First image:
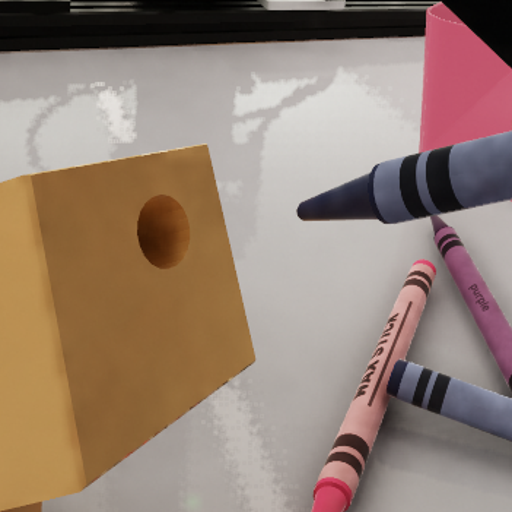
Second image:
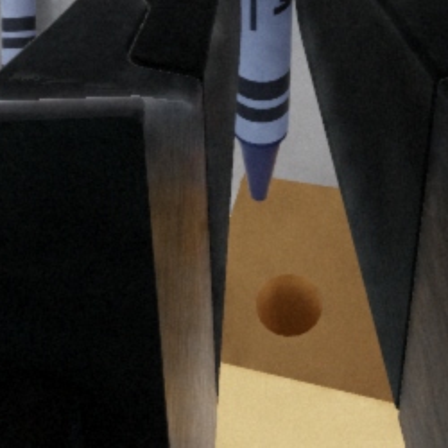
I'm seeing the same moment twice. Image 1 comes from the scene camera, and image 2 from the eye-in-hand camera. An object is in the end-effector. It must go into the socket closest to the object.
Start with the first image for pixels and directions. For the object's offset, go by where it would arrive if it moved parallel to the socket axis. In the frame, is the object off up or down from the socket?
down
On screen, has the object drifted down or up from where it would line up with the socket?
Down
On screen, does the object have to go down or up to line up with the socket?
Up
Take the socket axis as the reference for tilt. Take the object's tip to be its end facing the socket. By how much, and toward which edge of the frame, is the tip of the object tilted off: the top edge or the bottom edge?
3.3° toward the top edge
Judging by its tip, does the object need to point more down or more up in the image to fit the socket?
down
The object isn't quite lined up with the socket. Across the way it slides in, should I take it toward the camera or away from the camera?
toward
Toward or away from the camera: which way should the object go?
Toward the camera
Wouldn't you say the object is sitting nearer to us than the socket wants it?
No
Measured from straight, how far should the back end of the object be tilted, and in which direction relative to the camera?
6.6°, away from the camera
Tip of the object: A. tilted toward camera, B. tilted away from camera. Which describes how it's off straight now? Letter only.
B
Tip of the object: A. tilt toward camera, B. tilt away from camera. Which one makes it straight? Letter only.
A
